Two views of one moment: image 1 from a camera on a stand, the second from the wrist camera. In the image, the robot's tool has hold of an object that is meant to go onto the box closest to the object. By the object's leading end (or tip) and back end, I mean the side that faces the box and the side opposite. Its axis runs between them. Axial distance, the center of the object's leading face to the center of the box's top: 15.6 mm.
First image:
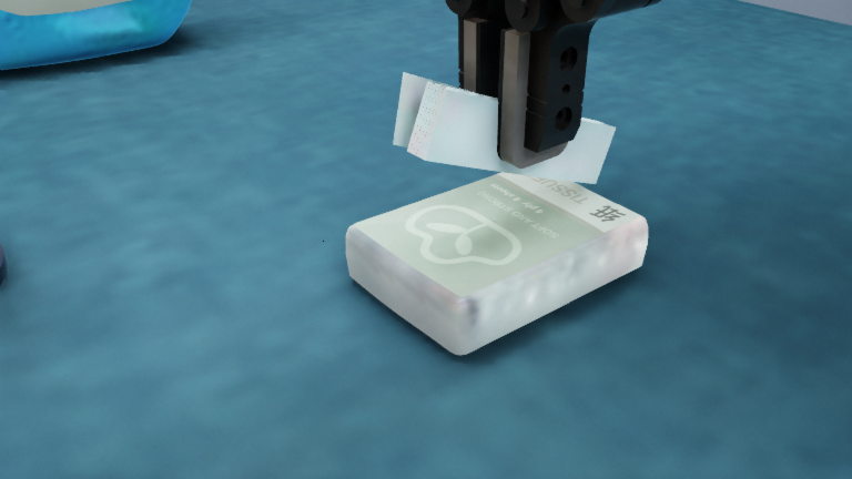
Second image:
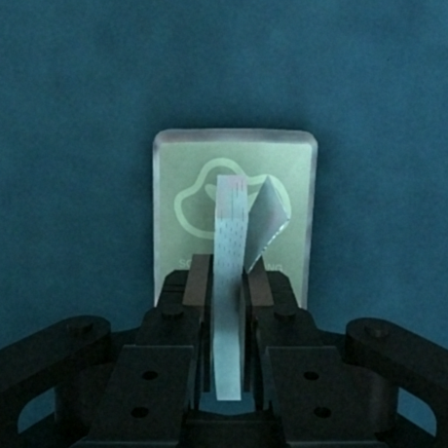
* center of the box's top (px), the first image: (500, 217)
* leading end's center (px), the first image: (507, 168)
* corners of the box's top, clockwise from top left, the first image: (350, 223), (529, 158), (646, 212), (459, 298)
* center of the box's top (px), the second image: (233, 249)
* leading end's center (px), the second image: (233, 273)
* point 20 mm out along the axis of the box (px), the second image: (233, 272)
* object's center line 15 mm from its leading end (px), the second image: (234, 311)
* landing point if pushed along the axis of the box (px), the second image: (233, 255)
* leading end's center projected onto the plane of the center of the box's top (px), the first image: (505, 215)

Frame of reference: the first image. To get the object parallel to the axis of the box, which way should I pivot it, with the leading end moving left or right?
right

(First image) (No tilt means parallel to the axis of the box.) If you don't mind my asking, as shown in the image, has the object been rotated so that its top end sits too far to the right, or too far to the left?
Its top end sits 14.9° too far to the right.

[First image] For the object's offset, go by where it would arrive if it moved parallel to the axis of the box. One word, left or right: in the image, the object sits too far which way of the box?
right

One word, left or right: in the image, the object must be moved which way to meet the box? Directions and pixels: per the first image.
left

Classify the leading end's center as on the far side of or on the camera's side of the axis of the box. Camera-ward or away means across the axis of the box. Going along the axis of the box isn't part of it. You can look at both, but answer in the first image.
far side

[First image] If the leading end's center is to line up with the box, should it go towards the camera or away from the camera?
towards

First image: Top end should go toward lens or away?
toward

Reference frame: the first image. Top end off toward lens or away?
away

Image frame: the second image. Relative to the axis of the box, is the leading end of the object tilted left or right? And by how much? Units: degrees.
left, 0.3 degrees
